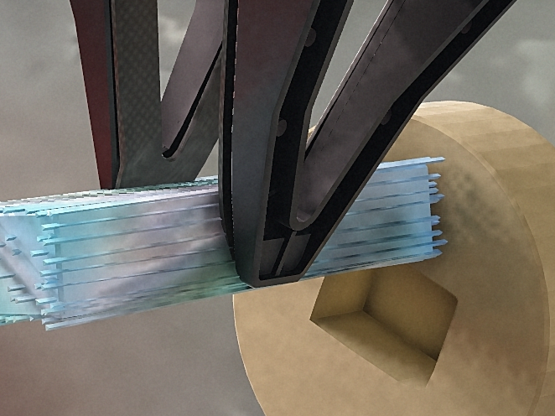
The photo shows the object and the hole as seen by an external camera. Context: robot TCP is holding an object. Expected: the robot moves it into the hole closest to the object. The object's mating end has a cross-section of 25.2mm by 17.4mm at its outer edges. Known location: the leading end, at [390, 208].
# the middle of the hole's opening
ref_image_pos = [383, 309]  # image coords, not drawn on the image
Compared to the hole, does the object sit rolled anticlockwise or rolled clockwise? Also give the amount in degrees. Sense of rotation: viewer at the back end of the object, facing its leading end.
Anticlockwise, 29°
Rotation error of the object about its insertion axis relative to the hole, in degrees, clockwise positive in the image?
-29
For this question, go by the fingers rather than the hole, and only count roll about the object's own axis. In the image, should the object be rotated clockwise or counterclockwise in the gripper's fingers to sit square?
clockwise
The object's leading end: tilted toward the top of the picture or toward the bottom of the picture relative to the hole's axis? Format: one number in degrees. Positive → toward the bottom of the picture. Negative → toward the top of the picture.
0
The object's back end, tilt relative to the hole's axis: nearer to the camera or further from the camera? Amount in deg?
Nearer, 1°
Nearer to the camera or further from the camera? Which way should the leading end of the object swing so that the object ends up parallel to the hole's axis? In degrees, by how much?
Nearer, 1°
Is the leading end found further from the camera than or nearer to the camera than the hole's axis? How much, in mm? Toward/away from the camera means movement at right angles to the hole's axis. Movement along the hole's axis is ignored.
Nearer, 6.1 mm
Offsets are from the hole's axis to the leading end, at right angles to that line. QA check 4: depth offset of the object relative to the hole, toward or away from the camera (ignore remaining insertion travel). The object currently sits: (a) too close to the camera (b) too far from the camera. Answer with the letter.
a
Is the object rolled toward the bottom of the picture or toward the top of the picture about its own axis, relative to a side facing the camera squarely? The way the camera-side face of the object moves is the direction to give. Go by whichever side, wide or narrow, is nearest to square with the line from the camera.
Down
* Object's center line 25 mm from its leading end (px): [296, 222]
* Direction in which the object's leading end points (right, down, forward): [0.66, -0.08, 0.75]
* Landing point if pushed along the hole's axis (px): [394, 208]
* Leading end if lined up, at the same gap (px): [378, 310]
